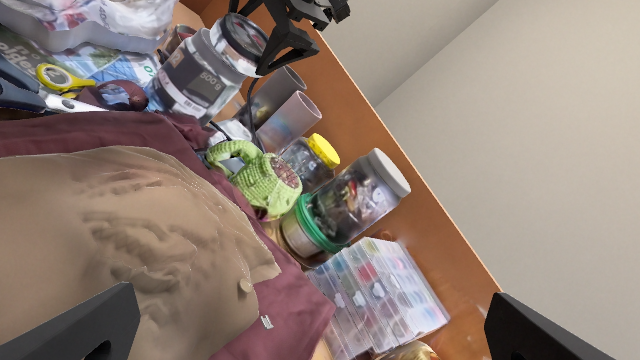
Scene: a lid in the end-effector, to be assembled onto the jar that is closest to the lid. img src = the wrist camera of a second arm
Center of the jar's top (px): [225, 51]
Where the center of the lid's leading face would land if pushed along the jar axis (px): [232, 59]
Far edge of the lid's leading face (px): [248, 41]
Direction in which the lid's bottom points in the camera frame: [-0.66, 0.54, 0.53]
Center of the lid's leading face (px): [239, 52]
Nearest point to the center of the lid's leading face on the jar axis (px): [232, 44]
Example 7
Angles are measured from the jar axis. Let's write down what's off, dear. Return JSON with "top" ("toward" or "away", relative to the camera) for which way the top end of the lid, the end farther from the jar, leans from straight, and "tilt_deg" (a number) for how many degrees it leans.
{"top": "toward", "tilt_deg": 13}
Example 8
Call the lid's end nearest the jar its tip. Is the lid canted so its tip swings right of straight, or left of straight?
Right
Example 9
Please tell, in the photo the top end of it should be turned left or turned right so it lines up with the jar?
right
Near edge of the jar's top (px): [219, 58]
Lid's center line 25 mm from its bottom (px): [250, 37]
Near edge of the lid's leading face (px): [229, 64]
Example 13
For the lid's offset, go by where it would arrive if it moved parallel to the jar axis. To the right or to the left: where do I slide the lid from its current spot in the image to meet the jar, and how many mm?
To the left, 12 mm
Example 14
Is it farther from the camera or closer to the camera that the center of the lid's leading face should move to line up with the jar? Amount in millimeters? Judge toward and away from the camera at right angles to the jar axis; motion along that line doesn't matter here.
Can't tell exactly from this view: probably between 8 mm closer and 12 mm farther. A closer look or another angle would help.
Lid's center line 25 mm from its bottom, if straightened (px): [252, 38]
